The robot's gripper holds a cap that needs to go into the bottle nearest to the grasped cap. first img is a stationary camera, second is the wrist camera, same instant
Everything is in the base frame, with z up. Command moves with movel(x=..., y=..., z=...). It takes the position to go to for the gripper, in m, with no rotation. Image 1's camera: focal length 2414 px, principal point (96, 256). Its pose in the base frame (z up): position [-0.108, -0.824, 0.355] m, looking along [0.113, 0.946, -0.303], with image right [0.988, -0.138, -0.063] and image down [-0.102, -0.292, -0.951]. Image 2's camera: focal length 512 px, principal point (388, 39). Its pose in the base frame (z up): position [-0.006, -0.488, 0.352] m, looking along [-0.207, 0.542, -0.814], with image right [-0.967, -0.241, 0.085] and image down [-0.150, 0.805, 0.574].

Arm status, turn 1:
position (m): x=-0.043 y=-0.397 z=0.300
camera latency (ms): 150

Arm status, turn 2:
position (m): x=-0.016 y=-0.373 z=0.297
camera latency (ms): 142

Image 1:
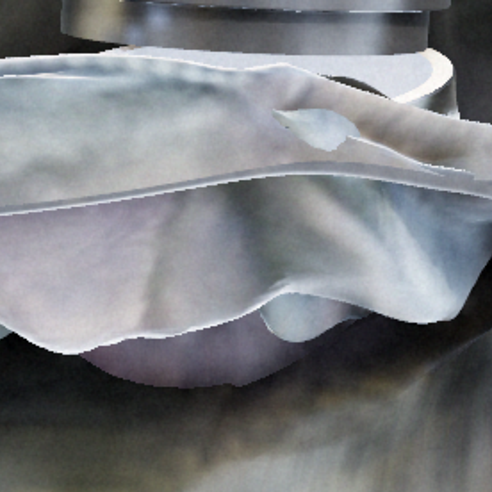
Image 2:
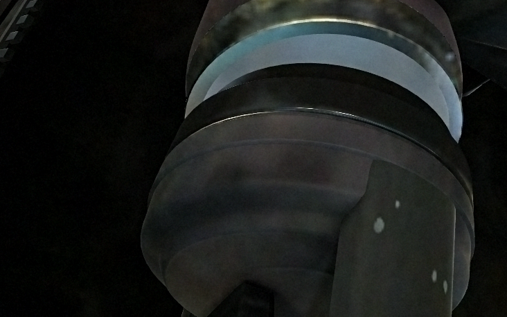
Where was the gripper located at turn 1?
x=-0.043 y=-0.397 z=0.300

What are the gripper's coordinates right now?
x=-0.016 y=-0.373 z=0.297

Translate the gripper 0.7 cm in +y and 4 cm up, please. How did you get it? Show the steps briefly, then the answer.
Now at x=-0.016 y=-0.373 z=0.297
Move by x=0.000 y=0.007 z=0.040
x: -0.016 + 0.000 = -0.016
y: -0.373 + 0.007 = -0.366
z: 0.297 + 0.040 = 0.337
Answer: movel(x=-0.016, y=-0.366, z=0.337)
